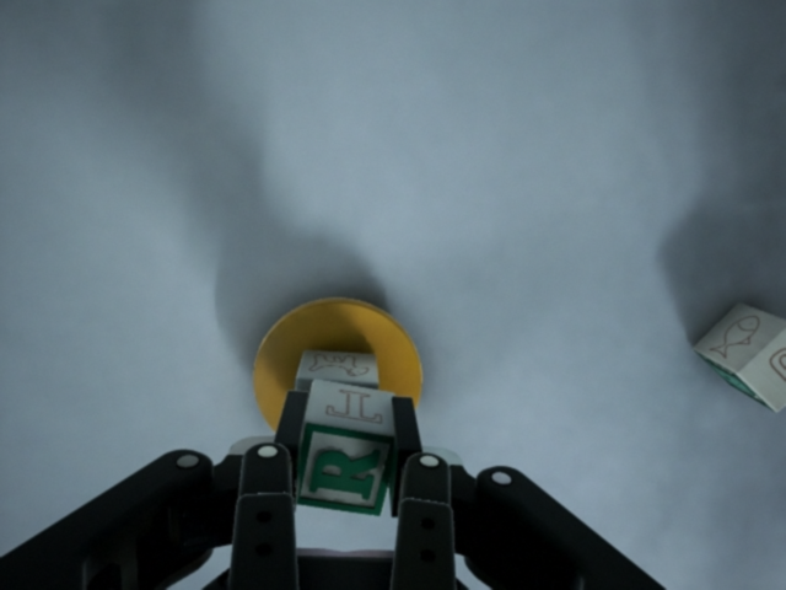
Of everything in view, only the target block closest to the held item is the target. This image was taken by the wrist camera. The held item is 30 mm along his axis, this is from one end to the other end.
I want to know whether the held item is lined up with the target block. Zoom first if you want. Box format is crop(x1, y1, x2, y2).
crop(230, 310, 450, 530)
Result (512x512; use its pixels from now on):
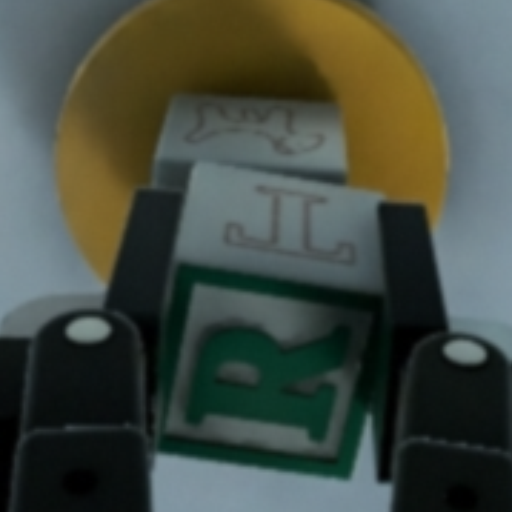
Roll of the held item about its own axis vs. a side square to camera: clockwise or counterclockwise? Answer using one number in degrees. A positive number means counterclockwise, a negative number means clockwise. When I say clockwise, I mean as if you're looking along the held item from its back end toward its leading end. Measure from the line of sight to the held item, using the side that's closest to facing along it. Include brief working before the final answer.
Across its leading end, its midline runs from (177, 244) to (367, 275)
Square to the camera, that would run from (176, 257) to (369, 263)
So it's rolled about 8° clockwise
=> -8
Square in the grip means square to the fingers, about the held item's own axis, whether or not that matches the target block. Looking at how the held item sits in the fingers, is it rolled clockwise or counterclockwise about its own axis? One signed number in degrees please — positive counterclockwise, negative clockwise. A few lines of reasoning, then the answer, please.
Across its leading end, its midline runs from (177, 244) to (367, 275)
Square in the fingers, that would run from (176, 254) to (368, 265)
So it's rolled about 7° clockwise
=> -7
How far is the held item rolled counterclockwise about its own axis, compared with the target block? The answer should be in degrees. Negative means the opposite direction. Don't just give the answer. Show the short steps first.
Across its leading end, its midline runs from (177, 244) to (367, 275)
Matched to the target block, that would run from (176, 255) to (368, 265)
So it's rolled about 7° clockwise
=> -7
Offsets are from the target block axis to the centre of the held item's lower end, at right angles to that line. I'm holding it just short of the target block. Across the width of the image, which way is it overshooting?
To the right.
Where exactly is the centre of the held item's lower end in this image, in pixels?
(273, 260)
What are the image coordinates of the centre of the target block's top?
(245, 254)
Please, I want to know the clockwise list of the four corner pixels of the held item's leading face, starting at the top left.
(194, 157), (387, 190), (347, 357), (161, 328)
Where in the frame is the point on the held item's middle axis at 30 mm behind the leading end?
(267, 374)
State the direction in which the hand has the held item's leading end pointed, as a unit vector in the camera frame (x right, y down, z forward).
[-0.06, -0.28, 0.96]
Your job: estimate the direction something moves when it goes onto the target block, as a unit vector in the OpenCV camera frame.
[-0.06, -0.25, 0.97]
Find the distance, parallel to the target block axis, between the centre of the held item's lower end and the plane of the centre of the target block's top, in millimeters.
0.6 mm
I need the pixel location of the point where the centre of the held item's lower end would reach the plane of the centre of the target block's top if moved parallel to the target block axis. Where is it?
(273, 258)
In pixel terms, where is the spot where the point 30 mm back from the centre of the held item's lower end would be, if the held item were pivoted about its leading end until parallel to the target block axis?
(268, 369)
